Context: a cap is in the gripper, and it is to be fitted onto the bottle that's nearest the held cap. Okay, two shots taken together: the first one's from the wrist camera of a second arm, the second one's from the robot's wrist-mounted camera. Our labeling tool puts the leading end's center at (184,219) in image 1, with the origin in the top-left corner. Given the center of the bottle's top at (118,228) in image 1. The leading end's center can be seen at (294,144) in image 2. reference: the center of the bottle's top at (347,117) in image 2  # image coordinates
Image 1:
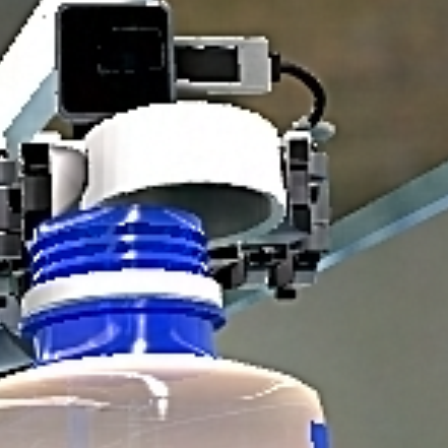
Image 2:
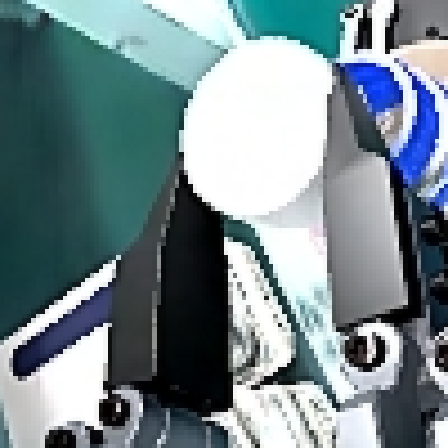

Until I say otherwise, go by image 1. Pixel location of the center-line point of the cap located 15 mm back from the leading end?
(179,143)
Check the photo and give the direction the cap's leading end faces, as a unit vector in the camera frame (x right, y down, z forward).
[0.04, 0.98, -0.18]
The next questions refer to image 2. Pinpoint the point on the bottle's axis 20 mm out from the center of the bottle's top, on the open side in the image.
(294,79)
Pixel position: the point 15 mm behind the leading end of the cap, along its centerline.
(252,123)
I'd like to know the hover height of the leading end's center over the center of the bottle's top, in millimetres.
2.0 mm
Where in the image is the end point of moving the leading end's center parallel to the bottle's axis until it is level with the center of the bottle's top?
(300,147)
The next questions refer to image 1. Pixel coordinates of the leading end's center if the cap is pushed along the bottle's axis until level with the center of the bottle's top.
(185,230)
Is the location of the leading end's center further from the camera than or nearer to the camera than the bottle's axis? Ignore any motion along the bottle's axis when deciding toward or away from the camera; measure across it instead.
further
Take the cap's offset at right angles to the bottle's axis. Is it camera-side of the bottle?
No.
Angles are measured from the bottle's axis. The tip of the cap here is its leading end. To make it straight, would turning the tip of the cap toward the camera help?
No
